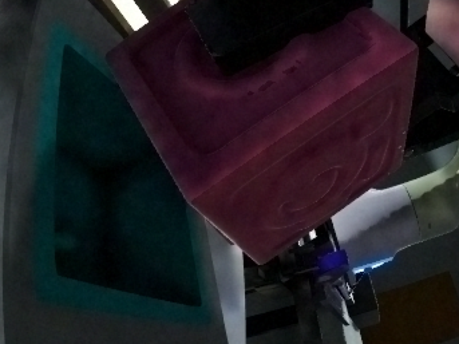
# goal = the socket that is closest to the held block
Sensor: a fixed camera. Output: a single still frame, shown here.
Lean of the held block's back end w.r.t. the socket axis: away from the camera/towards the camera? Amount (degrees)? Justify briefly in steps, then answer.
If it were straight, the held block would be seen about 70° from end-on
It's seen about 85° from end-on
Its back end leans 85 - 70 = 15° away from the camera, so its leading end points towards the camera
Answer: away, 15 deg

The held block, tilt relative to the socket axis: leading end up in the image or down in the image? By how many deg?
down, 14 deg

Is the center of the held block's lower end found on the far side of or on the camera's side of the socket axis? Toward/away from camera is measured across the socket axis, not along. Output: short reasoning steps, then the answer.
Leading end at (184, 166), socket at (135, 182)
Gap along the axis ≈ 10.5 mm
Pushed straight in, it lands at (150, 180)
Its miss has a component of 15.4 px away from the camera
Scale that way ≈ 1.67 px/mm
Offset = 15.4 / 1.67 = 9.2 mm
Answer: far side
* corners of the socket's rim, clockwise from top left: (65, 37), (175, 140), (202, 308), (55, 274)
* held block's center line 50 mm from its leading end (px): (335, 63)
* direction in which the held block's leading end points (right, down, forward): [-0.82, 0.57, 0.09]
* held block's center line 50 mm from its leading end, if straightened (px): (367, 99)
